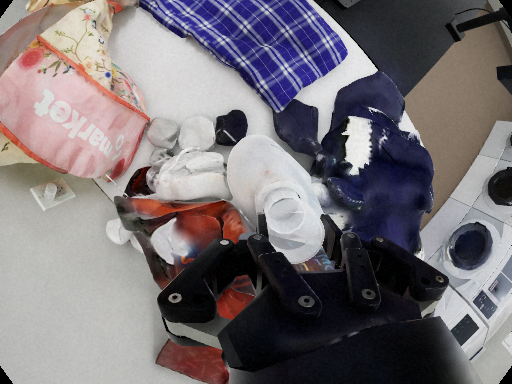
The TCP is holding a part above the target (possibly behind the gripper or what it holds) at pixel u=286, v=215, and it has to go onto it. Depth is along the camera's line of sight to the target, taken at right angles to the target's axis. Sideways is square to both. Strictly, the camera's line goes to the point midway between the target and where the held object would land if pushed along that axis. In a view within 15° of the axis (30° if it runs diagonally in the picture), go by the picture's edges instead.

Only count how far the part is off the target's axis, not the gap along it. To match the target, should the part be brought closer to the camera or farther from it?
Farther

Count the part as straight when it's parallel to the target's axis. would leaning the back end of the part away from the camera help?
yes

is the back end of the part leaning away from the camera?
no
